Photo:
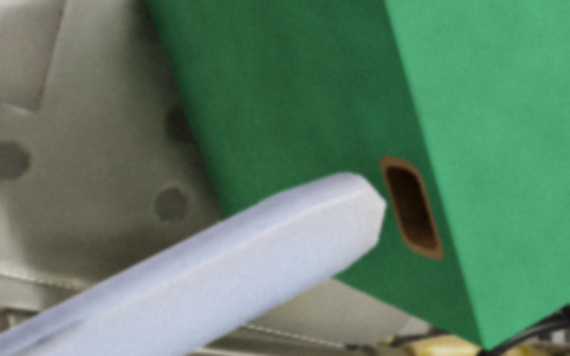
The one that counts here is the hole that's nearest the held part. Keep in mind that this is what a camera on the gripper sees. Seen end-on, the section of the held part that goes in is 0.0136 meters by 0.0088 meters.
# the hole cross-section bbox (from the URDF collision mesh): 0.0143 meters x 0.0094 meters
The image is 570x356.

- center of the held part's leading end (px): [375, 194]
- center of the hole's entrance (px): [411, 208]
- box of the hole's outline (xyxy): [386, 165, 436, 250]
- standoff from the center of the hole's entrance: 8 mm
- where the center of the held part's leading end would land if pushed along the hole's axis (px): [420, 171]
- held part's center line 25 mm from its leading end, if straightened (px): [231, 268]

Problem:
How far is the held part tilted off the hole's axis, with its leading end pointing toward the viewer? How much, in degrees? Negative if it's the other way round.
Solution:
0.2

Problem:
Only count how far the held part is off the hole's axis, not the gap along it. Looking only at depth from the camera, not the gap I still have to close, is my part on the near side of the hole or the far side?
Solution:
It's on the near side.

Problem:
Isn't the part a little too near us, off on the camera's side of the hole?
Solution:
Yes
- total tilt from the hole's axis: 0.7°
